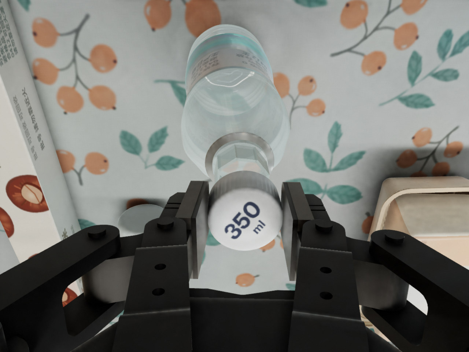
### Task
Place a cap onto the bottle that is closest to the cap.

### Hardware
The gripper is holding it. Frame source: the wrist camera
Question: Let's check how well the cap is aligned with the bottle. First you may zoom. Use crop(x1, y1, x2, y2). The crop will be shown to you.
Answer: crop(180, 120, 310, 250)
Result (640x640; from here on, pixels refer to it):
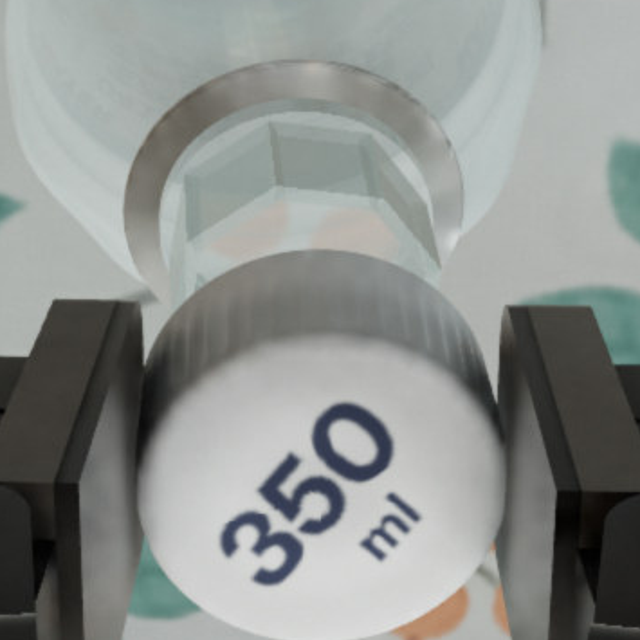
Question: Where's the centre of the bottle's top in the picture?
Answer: [305, 300]
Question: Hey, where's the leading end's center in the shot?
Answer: [314, 403]
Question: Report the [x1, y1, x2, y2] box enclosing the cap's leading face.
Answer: [139, 247, 487, 547]
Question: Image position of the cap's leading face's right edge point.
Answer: [488, 383]
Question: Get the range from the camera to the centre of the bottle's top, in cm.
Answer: 17.3 cm
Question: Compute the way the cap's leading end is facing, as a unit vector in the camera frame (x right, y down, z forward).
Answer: [-0.03, -0.46, 0.89]
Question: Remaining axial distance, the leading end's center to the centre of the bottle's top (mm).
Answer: 11.5 mm
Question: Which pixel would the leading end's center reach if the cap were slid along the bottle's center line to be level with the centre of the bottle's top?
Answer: [304, 325]
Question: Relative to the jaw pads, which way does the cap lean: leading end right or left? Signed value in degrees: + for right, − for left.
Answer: -4
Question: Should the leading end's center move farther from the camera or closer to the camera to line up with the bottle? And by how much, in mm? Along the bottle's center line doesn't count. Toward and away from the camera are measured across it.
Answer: closer, 2.6 mm
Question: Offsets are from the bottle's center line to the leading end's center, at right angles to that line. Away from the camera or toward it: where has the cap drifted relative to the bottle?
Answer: Away from it
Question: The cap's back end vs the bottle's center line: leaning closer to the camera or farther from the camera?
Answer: closer
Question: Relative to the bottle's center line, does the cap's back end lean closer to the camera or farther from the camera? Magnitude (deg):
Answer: closer, 7°
